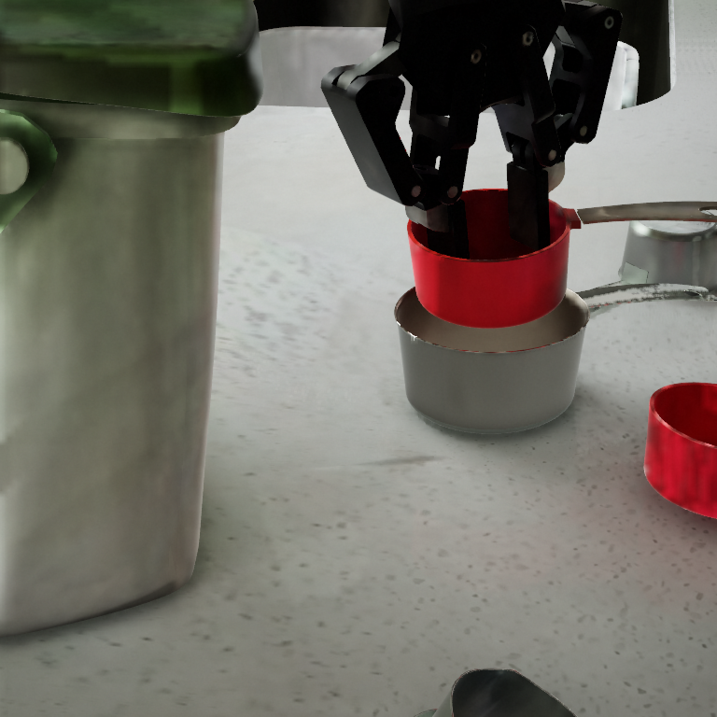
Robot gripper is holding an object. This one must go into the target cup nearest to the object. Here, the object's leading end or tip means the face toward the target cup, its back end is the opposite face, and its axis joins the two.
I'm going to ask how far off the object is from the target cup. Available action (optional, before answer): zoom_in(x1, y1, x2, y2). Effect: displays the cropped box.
zoom_in(310, 70, 690, 450)
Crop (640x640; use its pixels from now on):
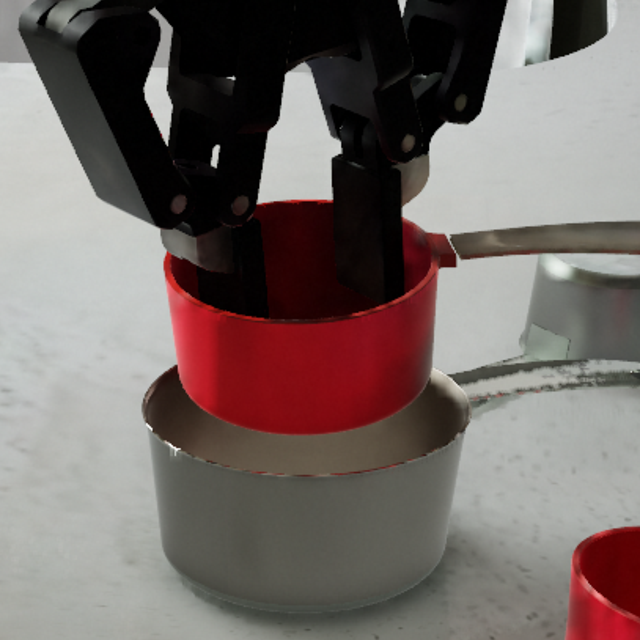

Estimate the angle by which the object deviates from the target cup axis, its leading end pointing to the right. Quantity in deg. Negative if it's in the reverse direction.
2

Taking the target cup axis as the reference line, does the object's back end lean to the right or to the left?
Left

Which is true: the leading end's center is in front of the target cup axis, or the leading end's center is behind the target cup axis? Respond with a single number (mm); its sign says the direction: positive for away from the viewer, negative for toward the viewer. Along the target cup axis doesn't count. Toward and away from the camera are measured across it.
1.0

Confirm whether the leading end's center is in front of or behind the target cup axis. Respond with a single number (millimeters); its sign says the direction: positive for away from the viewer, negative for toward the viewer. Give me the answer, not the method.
1.0

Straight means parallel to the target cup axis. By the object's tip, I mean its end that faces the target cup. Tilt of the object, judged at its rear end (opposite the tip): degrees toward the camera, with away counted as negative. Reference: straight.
3°

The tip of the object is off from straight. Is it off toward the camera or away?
away

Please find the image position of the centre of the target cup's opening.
(305, 405)

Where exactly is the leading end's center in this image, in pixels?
(305, 377)

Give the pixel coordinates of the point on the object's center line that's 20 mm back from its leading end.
(303, 311)

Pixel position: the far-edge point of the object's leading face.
(306, 321)

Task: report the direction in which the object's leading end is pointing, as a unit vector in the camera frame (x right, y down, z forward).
[0.07, 0.85, 0.52]

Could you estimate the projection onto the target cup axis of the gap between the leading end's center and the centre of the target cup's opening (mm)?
7.6

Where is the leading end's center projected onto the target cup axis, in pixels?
(306, 379)

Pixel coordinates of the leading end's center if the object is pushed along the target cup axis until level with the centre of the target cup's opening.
(304, 403)
